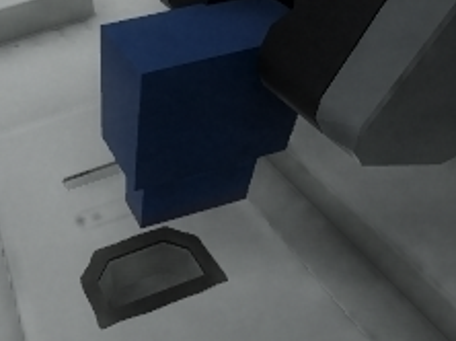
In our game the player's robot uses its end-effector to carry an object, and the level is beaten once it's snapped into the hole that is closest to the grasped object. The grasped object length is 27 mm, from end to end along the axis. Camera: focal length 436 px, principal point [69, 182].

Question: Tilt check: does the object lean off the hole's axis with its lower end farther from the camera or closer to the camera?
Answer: closer

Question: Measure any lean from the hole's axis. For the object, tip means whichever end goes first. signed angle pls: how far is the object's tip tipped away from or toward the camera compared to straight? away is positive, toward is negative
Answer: -3°

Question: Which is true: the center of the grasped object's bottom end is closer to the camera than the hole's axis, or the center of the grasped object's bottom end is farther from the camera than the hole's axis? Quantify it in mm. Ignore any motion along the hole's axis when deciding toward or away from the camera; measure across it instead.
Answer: 2 mm farther

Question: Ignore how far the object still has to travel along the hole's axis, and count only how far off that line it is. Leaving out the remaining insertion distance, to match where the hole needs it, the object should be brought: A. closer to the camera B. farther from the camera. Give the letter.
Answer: A

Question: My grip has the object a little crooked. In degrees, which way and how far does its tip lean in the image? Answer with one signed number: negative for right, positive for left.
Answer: 5°

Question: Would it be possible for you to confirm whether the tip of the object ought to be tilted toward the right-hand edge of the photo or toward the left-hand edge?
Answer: It ought to be tilted toward the right-hand edge.
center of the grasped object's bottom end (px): [181, 195]
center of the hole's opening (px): [146, 269]
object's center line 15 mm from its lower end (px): [194, 114]
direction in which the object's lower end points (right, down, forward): [0.07, 0.72, 0.69]
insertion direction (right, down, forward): [0.16, 0.69, 0.71]
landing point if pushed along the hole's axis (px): [179, 263]
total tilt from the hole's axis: 6 deg
